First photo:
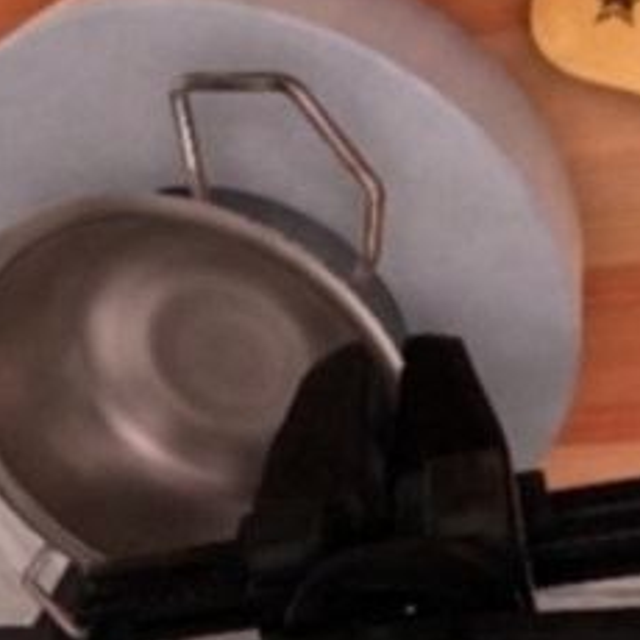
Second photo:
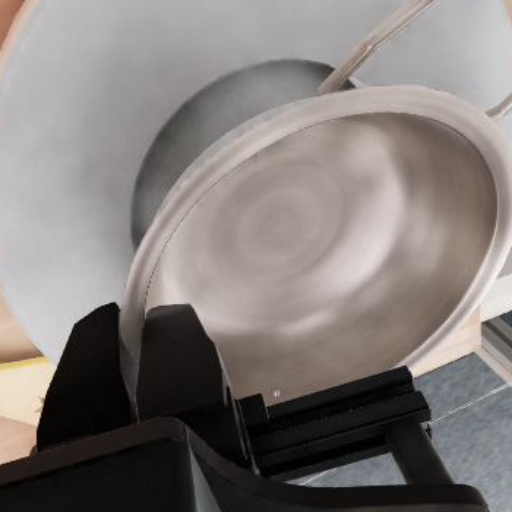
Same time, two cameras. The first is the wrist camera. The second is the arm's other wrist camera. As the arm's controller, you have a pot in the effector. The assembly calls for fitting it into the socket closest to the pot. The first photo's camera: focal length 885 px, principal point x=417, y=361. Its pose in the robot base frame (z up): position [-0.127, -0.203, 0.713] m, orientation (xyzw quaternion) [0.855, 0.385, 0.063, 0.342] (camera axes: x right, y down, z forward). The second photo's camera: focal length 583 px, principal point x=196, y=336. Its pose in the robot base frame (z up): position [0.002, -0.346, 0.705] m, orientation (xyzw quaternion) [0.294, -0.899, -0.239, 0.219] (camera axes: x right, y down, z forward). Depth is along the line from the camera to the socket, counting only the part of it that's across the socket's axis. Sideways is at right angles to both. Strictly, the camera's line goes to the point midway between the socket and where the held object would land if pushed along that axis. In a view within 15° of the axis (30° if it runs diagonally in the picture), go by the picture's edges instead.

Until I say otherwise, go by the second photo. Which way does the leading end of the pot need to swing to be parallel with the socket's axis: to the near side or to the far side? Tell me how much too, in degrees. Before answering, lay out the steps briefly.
If it were straight, the pot would be seen about 33° from end-on
It's seen about 41° from end-on
Its back end leans 41 - 33 = 8° to the far side, so its leading end points to the near side
Answer: far side, 8 deg

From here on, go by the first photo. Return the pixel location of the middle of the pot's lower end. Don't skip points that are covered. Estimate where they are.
x=232, y=356

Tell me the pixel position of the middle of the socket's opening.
x=240, y=342

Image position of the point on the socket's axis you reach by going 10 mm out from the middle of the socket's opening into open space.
x=225, y=370

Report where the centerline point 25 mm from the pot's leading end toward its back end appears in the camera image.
x=188, y=420

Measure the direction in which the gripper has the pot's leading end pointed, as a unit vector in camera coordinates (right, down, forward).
[0.17, -0.50, 0.85]

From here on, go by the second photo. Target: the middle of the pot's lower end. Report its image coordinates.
x=278, y=226

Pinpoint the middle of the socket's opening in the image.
x=271, y=215

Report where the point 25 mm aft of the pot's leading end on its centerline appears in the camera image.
x=318, y=285

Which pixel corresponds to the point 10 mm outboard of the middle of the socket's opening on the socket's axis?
x=285, y=230

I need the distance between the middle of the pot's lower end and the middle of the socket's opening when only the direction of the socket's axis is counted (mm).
6.0 mm

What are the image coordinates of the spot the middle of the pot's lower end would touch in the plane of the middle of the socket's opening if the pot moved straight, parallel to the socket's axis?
x=270, y=217

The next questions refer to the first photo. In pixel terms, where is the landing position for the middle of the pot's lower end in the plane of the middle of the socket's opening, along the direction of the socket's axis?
x=241, y=340

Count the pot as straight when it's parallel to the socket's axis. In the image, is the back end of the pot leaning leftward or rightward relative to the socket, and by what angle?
Leftward, 5°

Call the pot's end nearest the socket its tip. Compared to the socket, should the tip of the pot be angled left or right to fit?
Left.

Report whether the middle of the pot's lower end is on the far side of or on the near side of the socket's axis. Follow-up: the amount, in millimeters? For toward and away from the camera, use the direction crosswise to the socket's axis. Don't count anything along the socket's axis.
near side, 0.7 mm

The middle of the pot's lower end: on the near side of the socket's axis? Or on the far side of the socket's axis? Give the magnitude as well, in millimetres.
near side, 0.7 mm
